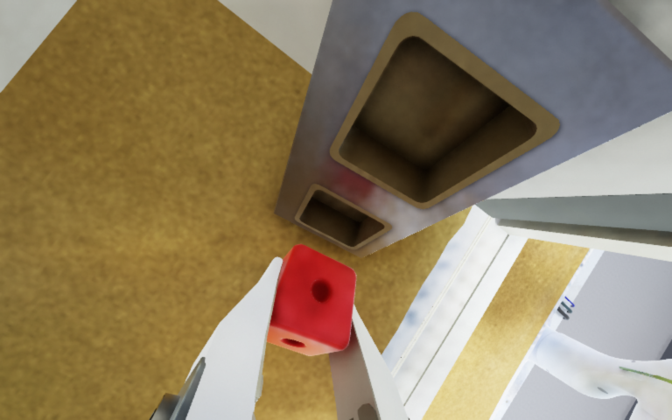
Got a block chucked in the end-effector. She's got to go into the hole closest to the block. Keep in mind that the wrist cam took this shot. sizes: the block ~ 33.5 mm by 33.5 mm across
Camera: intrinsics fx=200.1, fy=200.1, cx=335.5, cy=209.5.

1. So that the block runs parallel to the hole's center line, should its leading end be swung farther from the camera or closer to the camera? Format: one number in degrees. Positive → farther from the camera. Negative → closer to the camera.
-13

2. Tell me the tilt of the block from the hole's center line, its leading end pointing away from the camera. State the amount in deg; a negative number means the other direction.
+13

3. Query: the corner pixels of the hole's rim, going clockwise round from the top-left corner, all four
[316, 187], [387, 226], [352, 247], [298, 220]

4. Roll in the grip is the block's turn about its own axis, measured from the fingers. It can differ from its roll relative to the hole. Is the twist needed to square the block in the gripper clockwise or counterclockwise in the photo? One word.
clockwise

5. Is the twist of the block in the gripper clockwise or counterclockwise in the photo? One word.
counterclockwise

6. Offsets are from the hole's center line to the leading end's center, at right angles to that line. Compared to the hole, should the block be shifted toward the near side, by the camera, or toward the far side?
Toward the near side, 6.4 mm.

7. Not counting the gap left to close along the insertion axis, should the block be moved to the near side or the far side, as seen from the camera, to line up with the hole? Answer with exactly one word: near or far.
near

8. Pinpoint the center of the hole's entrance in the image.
[337, 222]

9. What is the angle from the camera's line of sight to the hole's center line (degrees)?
60°

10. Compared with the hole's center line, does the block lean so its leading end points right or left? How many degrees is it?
left, 6°

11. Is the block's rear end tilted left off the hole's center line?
no

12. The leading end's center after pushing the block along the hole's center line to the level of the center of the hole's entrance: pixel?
[331, 226]

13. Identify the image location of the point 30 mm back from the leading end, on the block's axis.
[295, 333]

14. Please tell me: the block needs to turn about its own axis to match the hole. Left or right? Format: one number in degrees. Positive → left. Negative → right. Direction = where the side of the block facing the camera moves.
+5

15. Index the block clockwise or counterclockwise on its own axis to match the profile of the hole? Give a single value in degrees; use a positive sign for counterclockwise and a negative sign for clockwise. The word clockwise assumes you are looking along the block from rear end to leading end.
+5

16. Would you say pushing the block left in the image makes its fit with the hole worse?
Yes

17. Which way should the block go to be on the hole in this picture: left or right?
right

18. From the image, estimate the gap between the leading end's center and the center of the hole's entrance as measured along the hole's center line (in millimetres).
26.4 mm

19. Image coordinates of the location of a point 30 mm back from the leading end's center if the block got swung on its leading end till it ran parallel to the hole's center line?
[287, 332]

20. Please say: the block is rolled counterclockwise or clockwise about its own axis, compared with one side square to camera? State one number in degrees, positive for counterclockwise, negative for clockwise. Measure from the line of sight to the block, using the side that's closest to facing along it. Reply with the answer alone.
-19
